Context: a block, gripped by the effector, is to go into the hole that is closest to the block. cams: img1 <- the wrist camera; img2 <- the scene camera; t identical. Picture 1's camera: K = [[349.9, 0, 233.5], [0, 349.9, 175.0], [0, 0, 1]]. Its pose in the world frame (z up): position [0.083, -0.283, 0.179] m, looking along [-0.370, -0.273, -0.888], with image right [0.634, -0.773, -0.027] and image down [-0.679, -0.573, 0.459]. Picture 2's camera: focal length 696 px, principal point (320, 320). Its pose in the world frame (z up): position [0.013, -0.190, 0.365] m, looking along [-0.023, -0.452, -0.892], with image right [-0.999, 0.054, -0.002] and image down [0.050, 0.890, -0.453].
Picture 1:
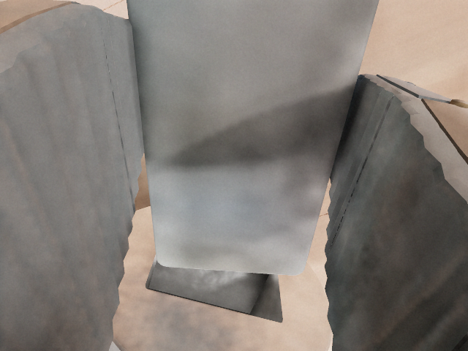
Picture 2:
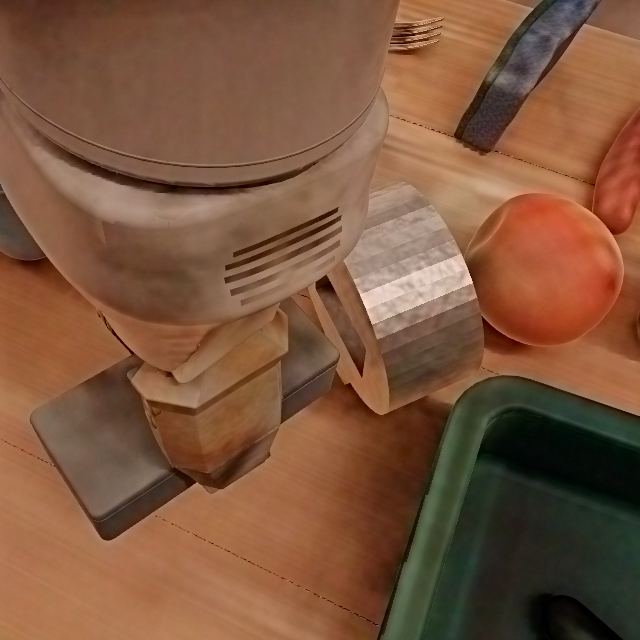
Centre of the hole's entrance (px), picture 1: (218, 273)
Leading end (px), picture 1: (231, 239)
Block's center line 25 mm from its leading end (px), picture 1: (235, 190)
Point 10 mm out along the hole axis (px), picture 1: (225, 256)
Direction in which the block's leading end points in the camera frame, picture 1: [-0.06, 0.80, 0.60]
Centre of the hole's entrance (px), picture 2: (338, 316)
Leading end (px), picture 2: (303, 331)
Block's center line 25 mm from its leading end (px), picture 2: (261, 358)
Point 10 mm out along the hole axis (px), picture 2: (319, 324)
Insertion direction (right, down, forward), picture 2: [0.91, -0.37, 0.19]
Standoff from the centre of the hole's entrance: 19 mm
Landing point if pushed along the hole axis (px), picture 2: (338, 317)
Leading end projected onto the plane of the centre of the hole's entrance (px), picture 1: (218, 272)
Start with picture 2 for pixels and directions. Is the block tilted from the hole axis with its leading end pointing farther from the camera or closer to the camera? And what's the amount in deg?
14.7 degrees farther
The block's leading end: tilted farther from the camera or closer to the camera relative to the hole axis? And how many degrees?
14.7 degrees farther
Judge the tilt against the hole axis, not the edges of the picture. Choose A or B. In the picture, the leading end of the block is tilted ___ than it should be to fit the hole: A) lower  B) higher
B
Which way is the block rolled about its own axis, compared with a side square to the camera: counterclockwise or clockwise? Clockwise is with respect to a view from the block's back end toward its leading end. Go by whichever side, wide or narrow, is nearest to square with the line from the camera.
Counterclockwise
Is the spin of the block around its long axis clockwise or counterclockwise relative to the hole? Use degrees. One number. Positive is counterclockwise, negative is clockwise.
1.2
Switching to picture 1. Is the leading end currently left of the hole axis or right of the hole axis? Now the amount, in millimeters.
0 mm
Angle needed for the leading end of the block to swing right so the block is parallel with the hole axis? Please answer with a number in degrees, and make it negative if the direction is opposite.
-11.9
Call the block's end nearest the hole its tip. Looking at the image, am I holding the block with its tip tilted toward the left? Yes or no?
No
